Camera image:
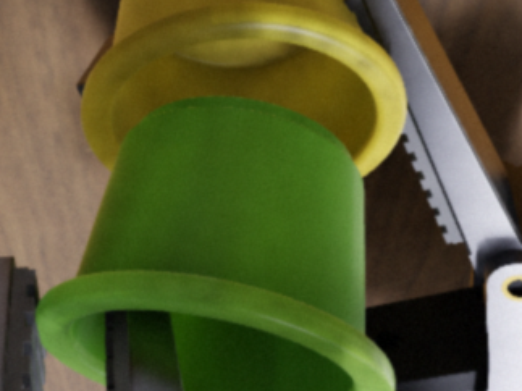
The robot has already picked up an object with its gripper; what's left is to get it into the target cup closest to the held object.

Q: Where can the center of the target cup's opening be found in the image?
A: (241, 129)

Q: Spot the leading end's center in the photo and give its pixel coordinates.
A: (241, 159)

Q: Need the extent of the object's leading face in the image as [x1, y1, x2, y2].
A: [134, 94, 354, 212]

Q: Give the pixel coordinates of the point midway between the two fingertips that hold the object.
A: (73, 317)

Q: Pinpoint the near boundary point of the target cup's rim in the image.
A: (235, 40)

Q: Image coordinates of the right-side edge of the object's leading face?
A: (354, 172)

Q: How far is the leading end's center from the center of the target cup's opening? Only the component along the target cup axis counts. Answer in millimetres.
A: 6.1 mm

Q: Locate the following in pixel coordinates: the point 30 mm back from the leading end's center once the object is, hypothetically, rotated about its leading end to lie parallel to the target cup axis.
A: (253, 339)

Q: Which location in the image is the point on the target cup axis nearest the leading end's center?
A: (243, 159)

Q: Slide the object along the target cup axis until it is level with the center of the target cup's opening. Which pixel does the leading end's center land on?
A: (239, 129)

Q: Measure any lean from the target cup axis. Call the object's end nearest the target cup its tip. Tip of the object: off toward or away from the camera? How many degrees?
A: Toward, 3°

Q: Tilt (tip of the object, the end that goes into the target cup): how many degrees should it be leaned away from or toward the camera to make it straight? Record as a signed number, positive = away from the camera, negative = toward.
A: 3°

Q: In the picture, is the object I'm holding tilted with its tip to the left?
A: No

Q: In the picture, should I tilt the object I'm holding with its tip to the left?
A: Yes

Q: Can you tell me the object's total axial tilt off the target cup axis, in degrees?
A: 12°
